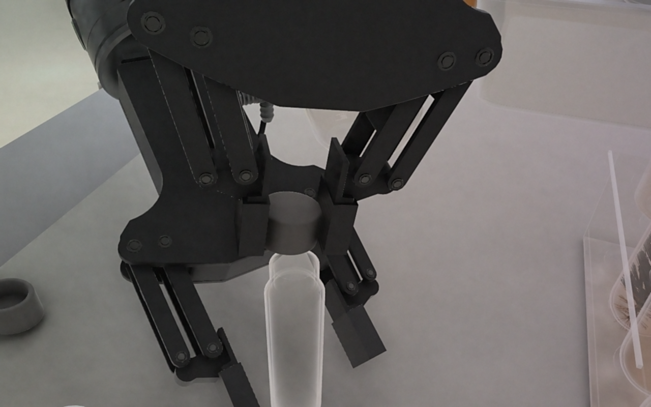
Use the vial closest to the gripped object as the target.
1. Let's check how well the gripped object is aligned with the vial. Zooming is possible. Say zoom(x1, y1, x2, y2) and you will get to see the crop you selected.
zoom(220, 180, 330, 290)
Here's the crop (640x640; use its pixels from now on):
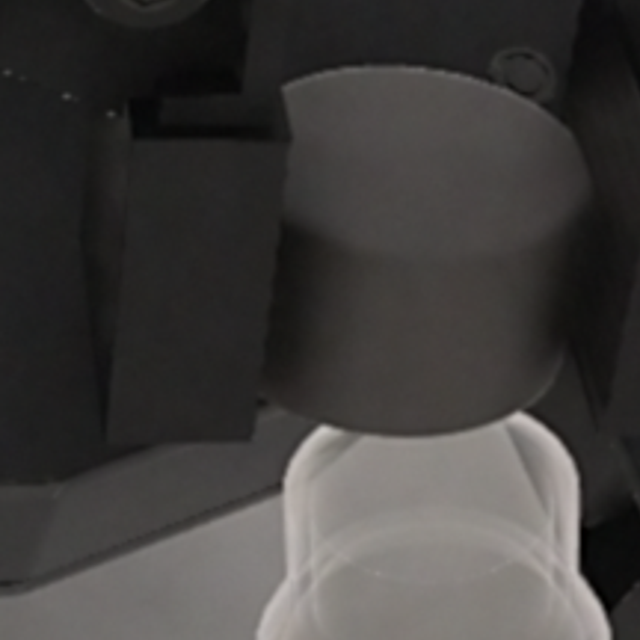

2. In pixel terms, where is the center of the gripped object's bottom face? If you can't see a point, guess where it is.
(387, 335)

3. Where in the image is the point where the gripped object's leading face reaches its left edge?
(206, 320)

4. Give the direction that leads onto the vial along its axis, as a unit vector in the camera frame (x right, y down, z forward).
[-0.03, 0.81, 0.59]

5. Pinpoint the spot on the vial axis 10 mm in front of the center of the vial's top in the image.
(431, 328)

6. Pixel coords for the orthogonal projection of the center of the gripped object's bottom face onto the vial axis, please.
(432, 427)

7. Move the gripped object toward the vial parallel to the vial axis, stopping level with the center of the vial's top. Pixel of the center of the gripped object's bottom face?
(388, 375)

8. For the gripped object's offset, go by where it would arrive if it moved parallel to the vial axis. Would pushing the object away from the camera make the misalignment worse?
Yes

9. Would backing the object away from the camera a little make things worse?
Yes

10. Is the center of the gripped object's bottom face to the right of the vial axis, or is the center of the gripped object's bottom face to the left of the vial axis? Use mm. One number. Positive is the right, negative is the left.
-2.4

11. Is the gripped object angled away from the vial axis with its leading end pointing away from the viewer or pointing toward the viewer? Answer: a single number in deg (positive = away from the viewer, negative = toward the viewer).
-4

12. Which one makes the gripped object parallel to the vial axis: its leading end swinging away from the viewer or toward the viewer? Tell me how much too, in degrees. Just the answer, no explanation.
away, 4°
